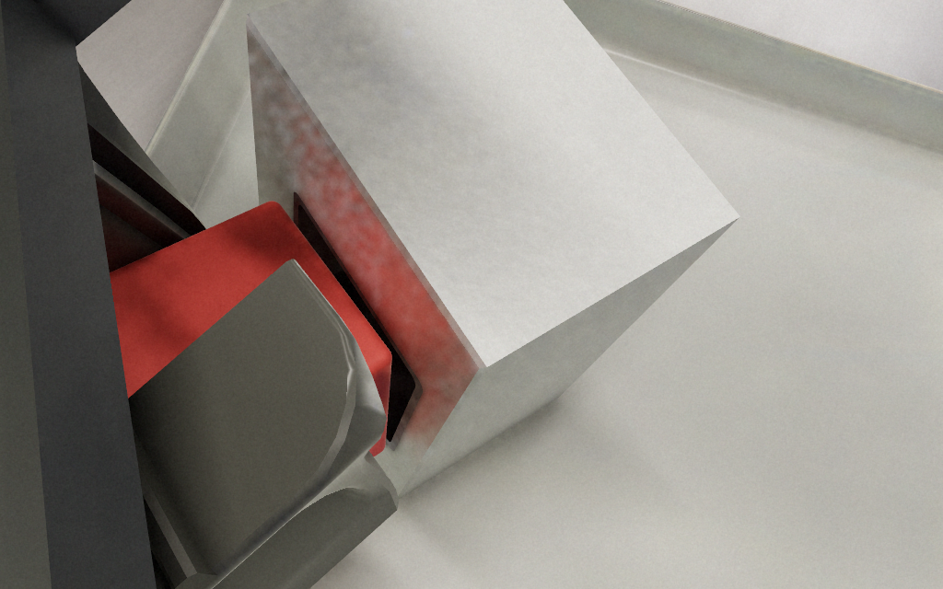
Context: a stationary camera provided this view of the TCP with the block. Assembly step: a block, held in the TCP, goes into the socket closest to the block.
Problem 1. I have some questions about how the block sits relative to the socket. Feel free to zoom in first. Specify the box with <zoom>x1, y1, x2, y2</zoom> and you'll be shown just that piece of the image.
<zoom>110, 20, 610, 520</zoom>
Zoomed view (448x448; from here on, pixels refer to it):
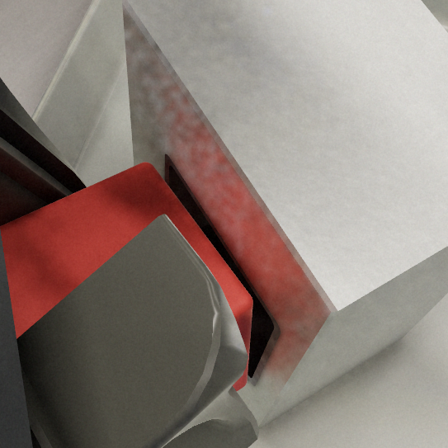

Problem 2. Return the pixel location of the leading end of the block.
[202, 277]

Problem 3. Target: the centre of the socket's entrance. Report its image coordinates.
[213, 280]

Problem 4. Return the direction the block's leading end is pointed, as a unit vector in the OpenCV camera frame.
[0.80, -0.45, 0.40]

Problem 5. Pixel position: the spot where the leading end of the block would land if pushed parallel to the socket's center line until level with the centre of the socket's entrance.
[214, 271]

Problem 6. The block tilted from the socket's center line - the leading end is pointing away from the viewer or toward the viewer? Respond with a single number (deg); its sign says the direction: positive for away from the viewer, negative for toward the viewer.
1

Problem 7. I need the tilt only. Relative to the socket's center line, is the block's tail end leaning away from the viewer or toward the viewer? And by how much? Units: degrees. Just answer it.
toward, 1°

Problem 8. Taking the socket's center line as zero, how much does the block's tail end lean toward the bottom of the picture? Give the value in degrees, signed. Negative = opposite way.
1

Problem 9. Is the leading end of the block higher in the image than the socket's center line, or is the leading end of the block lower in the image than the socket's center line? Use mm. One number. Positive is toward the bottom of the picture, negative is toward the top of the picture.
-1.5

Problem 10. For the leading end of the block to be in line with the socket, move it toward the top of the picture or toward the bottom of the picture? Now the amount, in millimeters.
down, 1.5 mm

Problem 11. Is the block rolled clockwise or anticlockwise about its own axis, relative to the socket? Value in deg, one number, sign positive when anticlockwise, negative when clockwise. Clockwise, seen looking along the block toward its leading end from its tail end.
9

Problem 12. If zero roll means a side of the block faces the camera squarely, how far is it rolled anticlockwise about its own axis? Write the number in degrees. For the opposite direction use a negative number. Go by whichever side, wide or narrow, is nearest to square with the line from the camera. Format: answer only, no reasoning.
27

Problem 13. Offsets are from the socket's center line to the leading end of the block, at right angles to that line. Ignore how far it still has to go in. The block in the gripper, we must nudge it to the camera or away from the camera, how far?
Away from the camera, 3.7 mm.

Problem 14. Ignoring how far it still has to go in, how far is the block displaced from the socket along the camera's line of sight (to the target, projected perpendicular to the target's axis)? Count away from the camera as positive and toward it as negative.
-3.7 mm
